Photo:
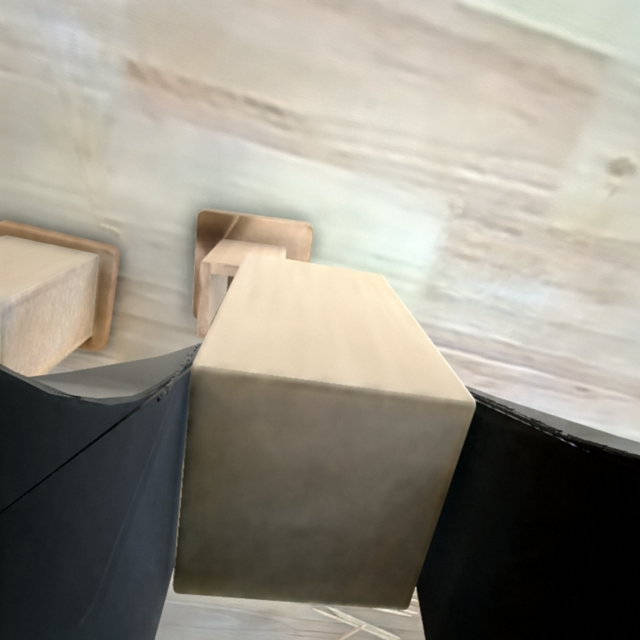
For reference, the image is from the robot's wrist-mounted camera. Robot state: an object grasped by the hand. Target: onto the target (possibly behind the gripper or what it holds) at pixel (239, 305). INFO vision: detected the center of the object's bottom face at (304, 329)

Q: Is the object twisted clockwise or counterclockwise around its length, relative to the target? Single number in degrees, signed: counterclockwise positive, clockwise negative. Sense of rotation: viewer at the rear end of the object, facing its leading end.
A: -1
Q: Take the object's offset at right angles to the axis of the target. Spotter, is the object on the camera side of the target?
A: Yes
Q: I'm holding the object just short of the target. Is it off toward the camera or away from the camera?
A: It's off toward the camera.
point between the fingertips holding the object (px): (313, 346)
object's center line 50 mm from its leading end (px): (309, 413)
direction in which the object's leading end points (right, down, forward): [-0.05, -0.34, 0.94]
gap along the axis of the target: 33.6 mm
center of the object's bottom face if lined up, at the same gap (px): (226, 337)
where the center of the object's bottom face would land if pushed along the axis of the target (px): (303, 299)
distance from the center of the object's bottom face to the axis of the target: 24.7 mm
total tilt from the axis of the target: 0 degrees
